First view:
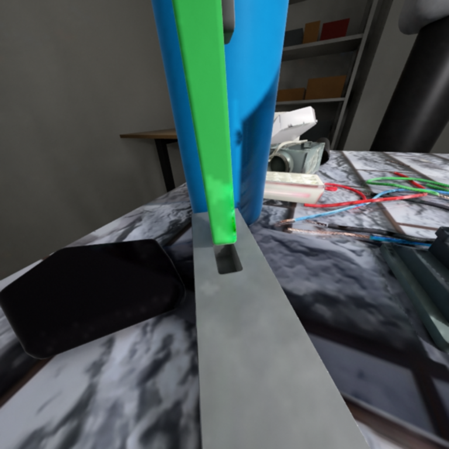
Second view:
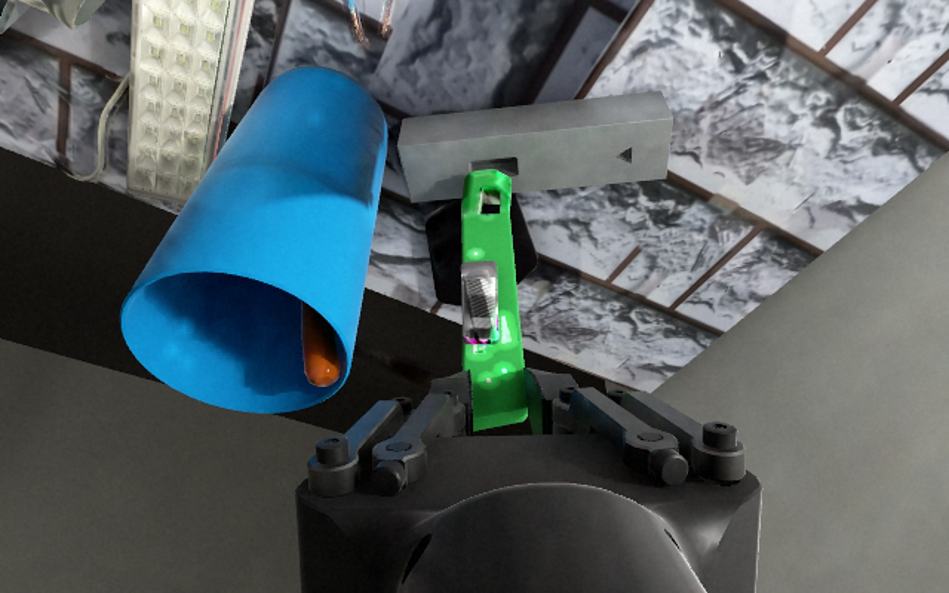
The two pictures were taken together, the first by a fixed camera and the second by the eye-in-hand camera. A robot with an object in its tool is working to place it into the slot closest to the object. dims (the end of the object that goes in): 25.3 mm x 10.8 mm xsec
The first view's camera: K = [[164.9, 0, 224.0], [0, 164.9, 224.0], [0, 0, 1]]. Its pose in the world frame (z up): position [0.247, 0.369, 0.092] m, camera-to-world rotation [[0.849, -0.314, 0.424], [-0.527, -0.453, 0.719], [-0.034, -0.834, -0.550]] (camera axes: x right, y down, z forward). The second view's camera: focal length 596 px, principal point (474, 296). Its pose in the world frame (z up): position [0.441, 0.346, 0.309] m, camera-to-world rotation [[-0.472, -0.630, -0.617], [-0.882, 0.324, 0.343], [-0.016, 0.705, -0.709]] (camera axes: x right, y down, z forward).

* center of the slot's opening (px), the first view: (225, 253)
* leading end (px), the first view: (224, 239)
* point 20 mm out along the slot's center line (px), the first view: (224, 222)
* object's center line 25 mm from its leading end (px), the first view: (219, 195)
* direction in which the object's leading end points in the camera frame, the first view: [0.09, 0.82, 0.56]
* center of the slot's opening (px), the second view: (493, 168)
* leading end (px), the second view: (486, 176)
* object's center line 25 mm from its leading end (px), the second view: (487, 206)
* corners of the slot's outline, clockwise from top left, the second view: (468, 161), (517, 156), (518, 175), (470, 180)
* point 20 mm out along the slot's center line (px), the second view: (493, 190)
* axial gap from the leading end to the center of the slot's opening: 6.8 mm
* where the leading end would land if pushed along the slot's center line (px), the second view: (486, 169)
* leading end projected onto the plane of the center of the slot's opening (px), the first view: (224, 248)
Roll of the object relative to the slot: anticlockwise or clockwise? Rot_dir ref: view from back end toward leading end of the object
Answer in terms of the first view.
clockwise
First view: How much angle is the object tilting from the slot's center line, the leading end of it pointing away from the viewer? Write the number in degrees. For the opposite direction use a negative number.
+1
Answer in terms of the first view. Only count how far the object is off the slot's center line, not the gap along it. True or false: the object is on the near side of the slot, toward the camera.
False
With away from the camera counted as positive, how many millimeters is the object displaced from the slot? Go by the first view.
3.8 mm
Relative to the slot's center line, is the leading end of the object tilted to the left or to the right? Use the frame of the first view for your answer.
right
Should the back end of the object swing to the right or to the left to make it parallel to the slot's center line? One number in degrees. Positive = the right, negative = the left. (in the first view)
+3
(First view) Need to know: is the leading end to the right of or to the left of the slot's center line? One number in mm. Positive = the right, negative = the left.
-0.4
